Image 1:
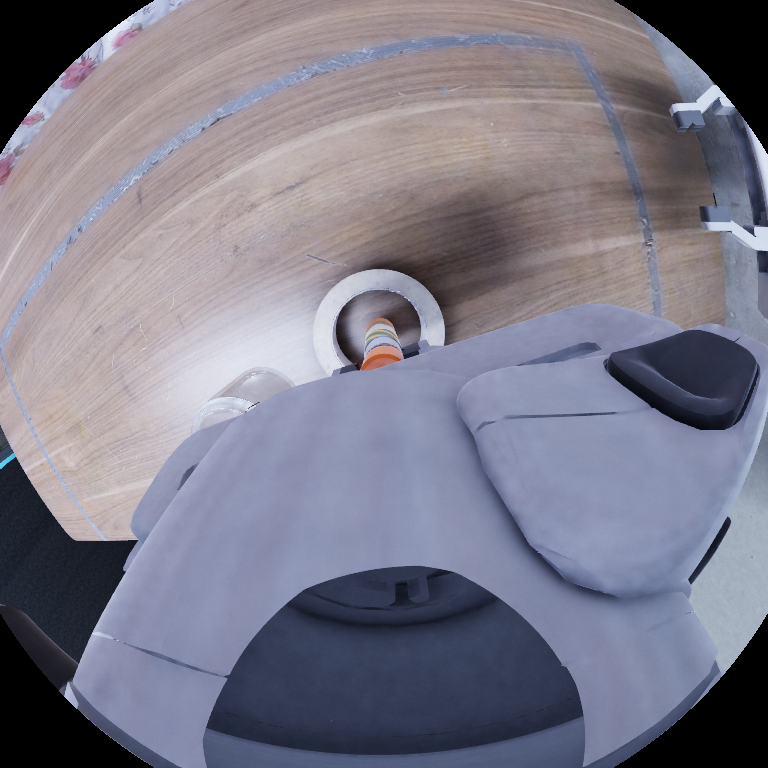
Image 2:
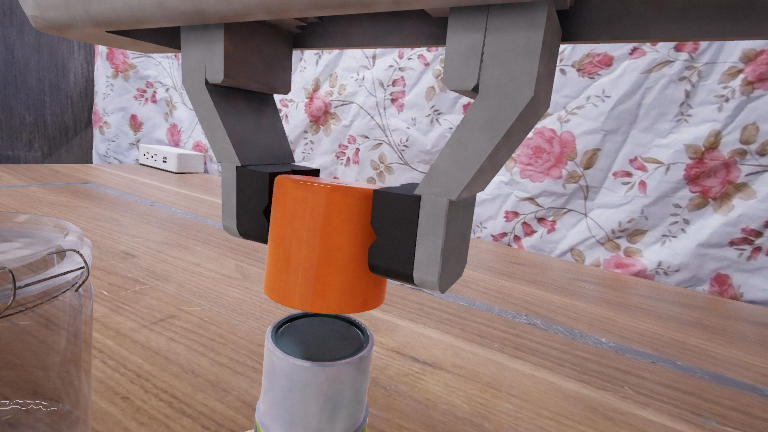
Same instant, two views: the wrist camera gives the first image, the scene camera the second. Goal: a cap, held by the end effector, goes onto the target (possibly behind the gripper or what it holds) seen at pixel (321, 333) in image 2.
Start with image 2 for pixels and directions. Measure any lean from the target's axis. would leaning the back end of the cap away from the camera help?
no
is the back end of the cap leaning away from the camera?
yes
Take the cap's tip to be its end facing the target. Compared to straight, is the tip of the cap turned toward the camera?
Yes
